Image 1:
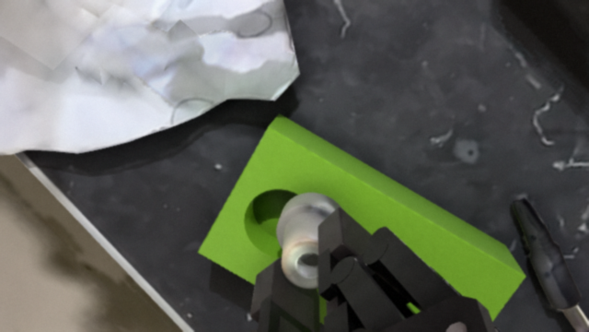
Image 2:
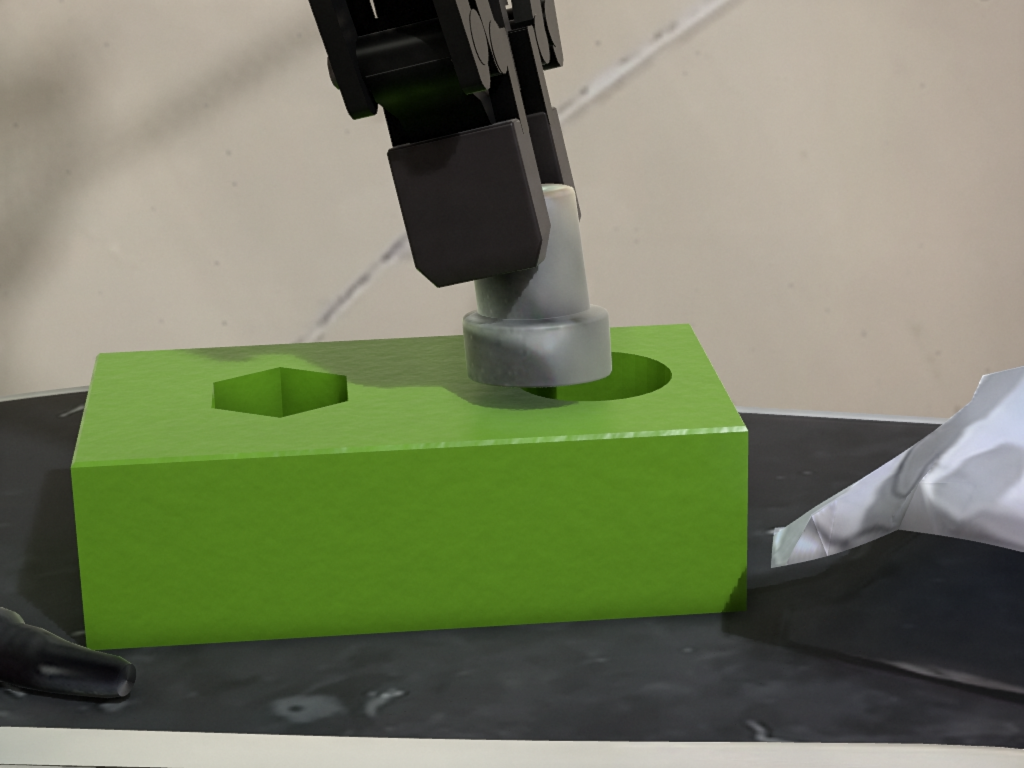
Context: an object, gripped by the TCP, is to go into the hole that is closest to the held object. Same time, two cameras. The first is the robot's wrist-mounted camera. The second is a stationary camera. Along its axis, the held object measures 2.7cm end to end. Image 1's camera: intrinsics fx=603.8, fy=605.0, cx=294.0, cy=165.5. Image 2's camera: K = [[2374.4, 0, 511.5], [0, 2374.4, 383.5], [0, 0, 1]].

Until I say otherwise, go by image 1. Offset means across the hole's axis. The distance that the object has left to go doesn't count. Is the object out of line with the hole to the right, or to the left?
right

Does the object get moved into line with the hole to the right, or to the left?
left

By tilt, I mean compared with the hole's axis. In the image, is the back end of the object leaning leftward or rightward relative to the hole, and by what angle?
Leftward, 2.0°

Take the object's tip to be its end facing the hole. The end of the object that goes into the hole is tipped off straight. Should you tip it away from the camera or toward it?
away

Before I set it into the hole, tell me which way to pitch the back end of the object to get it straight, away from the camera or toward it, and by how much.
Toward the camera by 8.3°

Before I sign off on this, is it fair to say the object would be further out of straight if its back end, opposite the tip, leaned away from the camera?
Yes

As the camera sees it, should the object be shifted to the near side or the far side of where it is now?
the far side
